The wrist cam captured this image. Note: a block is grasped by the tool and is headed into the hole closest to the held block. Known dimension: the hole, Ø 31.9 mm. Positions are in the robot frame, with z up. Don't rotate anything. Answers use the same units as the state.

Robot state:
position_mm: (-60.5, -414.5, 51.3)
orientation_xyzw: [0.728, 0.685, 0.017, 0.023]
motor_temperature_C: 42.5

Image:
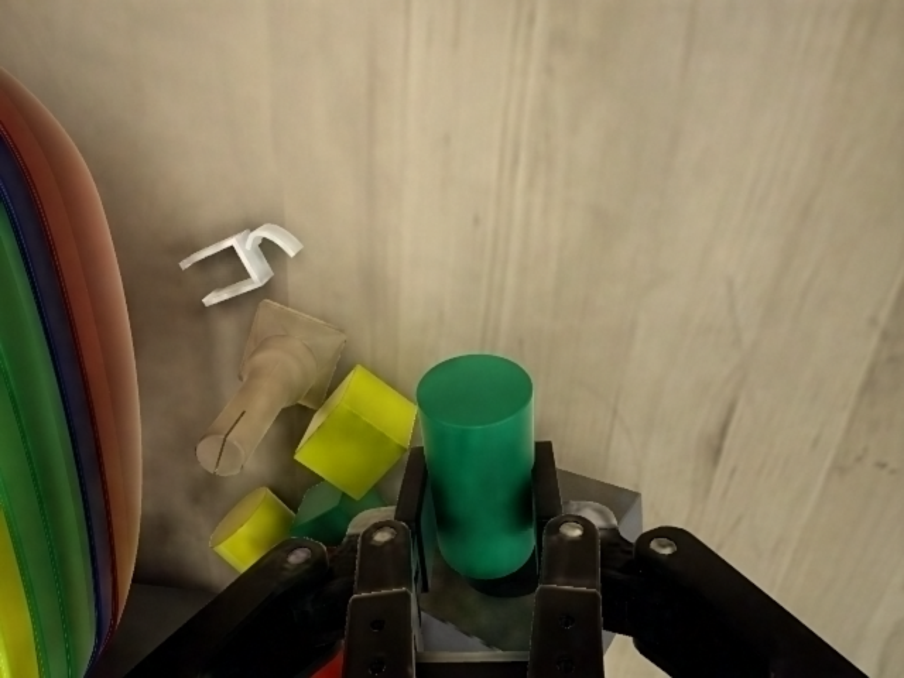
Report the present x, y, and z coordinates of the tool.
(-60.5, -414.5, 51.3)
